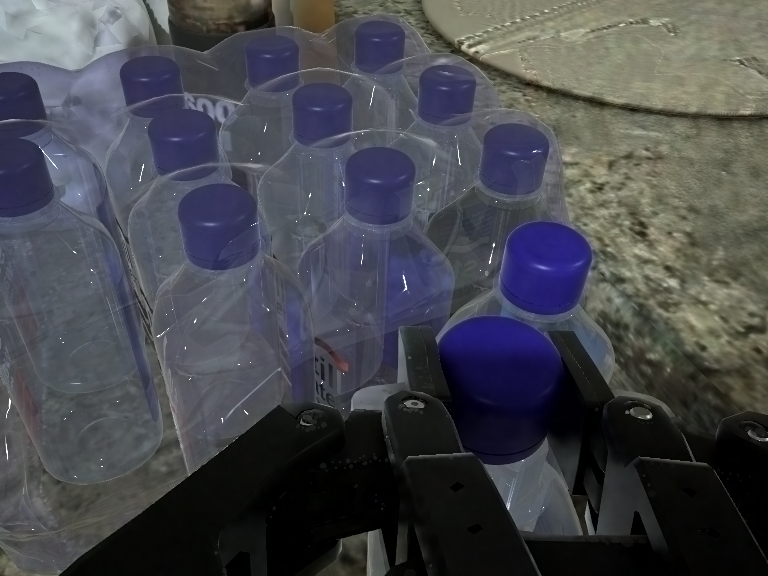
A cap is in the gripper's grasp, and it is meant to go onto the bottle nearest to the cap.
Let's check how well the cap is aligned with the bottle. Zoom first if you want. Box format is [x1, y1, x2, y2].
[330, 300, 570, 540]
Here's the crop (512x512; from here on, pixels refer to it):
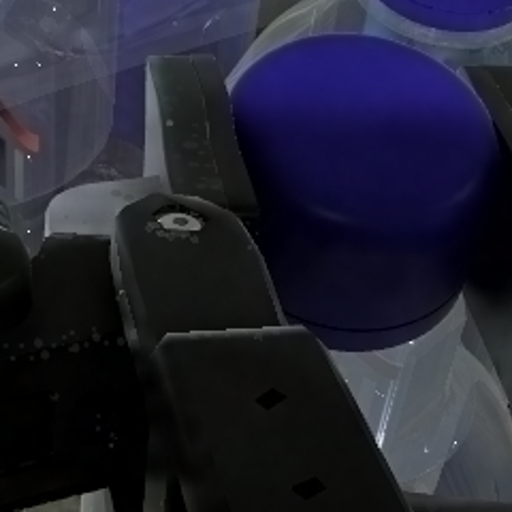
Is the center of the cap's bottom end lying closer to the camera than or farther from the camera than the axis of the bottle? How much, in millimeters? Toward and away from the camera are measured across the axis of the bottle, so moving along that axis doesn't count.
Closer, 5 mm
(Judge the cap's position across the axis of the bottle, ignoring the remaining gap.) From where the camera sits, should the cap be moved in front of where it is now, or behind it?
behind
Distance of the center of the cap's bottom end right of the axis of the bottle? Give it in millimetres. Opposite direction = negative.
-5
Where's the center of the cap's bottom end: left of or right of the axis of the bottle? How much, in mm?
Left, 5 mm
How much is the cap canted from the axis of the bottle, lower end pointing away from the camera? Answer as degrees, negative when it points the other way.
1
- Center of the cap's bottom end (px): (334, 240)
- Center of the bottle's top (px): (368, 279)
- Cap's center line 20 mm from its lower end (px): (365, 120)
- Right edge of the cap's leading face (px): (465, 277)
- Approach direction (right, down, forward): [-0.04, 0.76, 0.65]
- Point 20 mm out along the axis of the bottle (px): (397, 166)
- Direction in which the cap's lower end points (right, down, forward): [-0.06, 0.74, 0.67]
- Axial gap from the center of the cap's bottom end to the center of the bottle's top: 11 mm
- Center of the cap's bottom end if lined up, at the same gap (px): (384, 217)
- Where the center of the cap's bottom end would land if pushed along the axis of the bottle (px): (320, 303)
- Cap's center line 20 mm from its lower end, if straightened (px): (361, 116)
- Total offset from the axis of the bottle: 7 mm
